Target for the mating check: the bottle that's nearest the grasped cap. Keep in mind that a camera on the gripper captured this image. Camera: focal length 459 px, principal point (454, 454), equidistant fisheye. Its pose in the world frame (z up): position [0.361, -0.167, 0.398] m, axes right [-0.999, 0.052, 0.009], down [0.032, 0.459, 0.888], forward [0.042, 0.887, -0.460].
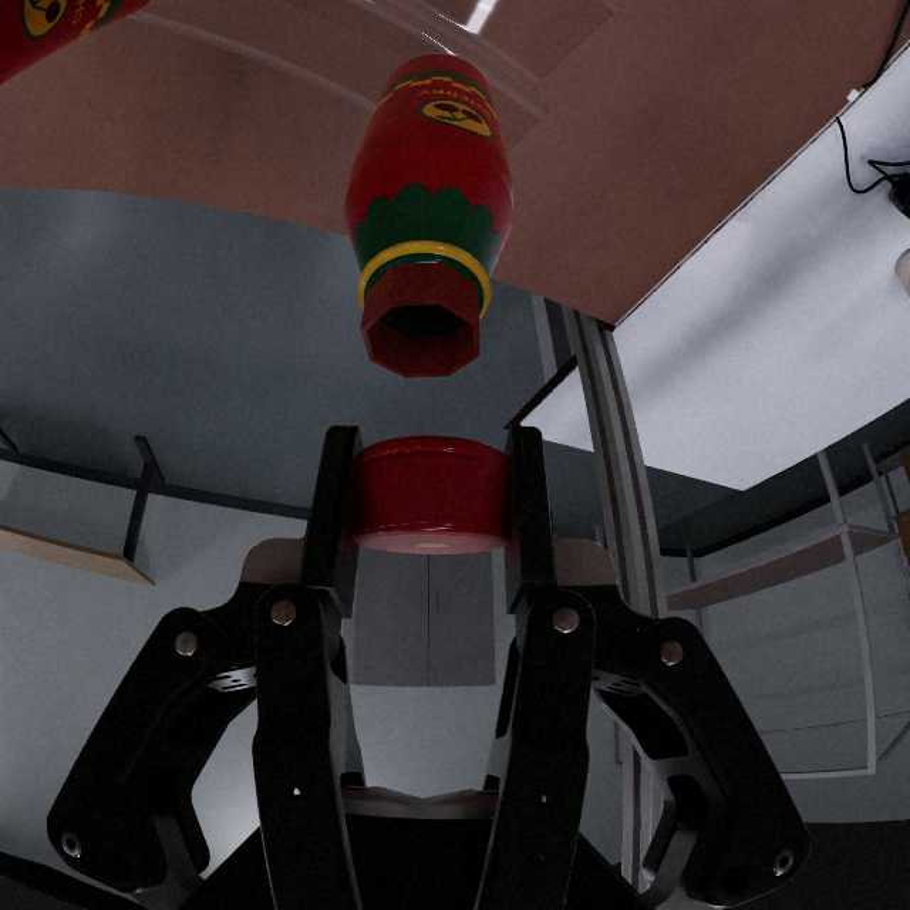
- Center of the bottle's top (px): (421, 342)
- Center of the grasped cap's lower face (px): (433, 463)
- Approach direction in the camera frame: [-0.01, -0.89, 0.46]
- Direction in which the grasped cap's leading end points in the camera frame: [0.00, -0.94, 0.33]
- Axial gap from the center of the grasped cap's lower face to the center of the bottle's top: 28.7 mm
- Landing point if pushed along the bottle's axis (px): (434, 363)

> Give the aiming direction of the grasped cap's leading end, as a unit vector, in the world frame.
[-0.02, -0.14, -0.99]

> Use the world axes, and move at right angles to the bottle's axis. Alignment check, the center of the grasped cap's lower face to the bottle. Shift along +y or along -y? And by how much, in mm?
8.6 mm -y

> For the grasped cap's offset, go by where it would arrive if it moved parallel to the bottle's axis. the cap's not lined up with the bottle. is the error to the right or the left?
to the right

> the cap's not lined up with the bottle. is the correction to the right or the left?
to the left

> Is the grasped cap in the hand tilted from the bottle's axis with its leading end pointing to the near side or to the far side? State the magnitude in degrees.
8 deg to the near side

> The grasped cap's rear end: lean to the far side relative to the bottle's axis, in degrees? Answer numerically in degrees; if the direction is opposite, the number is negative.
8

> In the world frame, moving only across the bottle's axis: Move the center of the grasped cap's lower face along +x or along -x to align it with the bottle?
+x

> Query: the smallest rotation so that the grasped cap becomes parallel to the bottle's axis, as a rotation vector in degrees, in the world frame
[8, -1, 0]

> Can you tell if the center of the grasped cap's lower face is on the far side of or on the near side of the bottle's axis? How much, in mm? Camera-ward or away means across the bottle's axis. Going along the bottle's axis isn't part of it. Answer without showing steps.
8.3 mm to the far side

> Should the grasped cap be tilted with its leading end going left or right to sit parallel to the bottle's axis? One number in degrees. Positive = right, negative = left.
0

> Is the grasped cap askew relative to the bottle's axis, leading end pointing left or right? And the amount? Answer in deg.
0 deg
